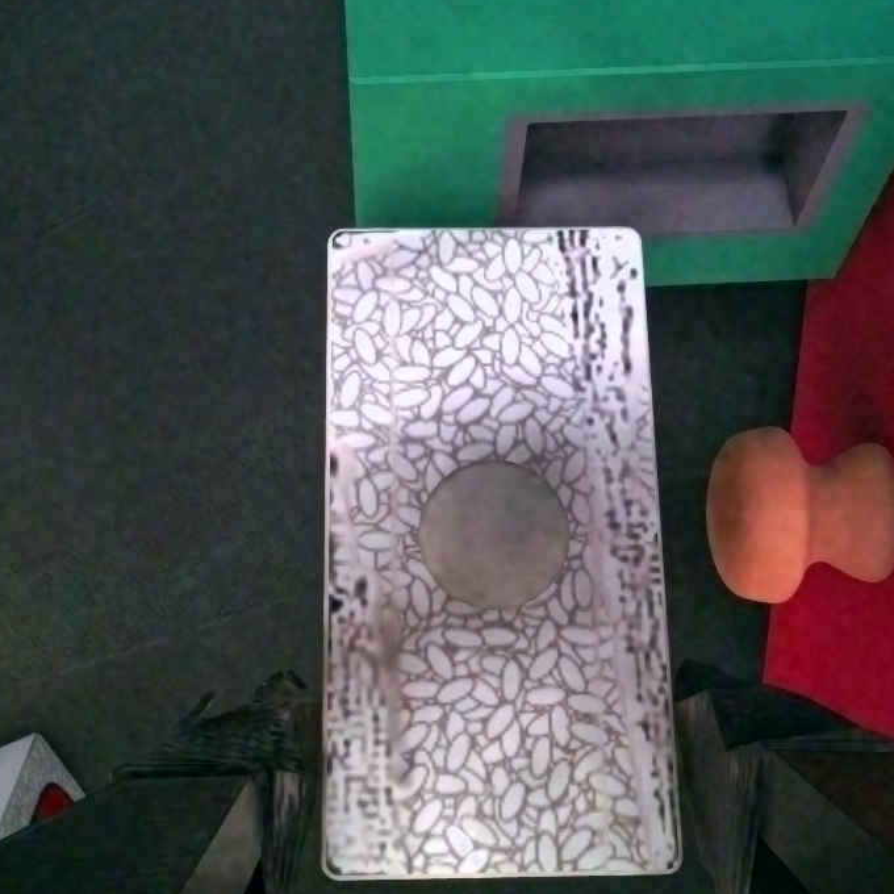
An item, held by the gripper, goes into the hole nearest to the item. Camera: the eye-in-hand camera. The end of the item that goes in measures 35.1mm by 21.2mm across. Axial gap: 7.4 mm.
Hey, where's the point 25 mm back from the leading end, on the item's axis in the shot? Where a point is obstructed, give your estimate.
(484, 466)
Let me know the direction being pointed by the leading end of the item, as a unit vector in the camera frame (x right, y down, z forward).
[-0.02, -0.98, 0.20]
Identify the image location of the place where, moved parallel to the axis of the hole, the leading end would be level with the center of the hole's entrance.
(473, 210)
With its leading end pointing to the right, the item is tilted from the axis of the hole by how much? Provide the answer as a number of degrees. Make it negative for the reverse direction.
4.4
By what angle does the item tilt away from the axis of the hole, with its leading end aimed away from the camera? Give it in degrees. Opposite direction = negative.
-11.4
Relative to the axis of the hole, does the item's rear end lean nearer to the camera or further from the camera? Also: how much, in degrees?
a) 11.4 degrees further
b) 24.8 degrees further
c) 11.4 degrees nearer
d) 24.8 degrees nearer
a
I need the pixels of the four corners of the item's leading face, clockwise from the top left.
(327, 226), (640, 223), (609, 291), (335, 294)
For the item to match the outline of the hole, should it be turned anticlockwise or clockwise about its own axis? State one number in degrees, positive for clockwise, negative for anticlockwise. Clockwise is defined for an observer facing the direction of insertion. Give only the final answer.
0.1
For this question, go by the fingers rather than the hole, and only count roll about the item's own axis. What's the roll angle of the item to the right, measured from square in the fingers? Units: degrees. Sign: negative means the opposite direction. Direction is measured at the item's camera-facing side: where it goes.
1.3
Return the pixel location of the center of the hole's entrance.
(670, 178)
